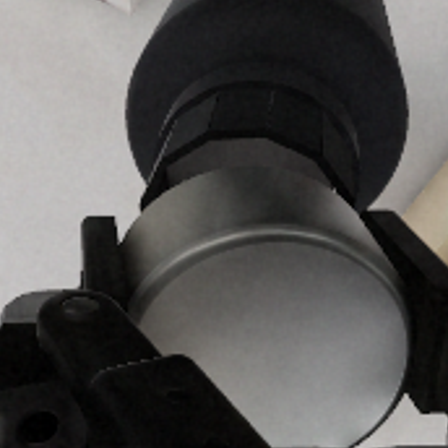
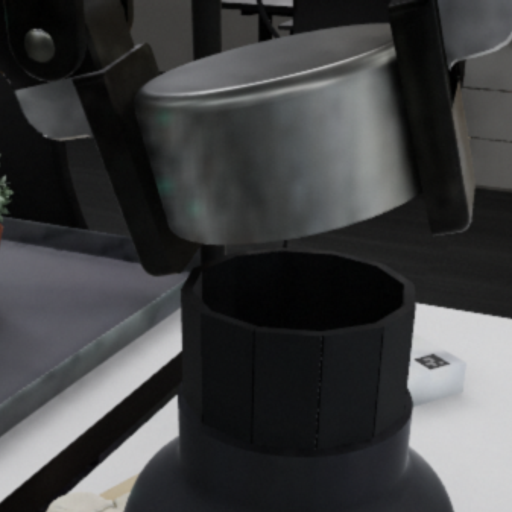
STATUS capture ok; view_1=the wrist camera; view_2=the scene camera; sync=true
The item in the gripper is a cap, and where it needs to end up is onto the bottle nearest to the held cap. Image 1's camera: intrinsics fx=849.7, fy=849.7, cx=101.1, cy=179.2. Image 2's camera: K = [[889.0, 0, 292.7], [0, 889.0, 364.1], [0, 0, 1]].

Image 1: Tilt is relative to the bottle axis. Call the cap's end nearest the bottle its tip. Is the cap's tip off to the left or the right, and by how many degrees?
The left, 13°

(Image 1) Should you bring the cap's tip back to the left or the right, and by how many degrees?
The right, 13°

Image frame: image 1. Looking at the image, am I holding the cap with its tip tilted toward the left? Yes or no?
Yes

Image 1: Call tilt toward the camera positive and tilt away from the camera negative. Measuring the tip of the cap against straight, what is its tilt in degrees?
-5°

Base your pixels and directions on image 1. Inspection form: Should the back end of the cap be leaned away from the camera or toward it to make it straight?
The back end should be leaned 5° away from the camera.

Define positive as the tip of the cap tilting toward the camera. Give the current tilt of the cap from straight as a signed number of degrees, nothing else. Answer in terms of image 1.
-5

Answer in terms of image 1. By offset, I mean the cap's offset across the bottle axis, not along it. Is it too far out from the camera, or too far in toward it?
Too far out from the camera, 3.7 mm.

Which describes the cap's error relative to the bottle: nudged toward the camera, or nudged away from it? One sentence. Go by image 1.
It's nudged away from the camera.

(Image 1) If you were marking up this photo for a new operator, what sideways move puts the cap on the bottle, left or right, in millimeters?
Left, 1.1 mm

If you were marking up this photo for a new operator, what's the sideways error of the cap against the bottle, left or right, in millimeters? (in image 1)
Right, 1.1 mm

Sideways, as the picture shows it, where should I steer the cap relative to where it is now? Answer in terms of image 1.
Further left
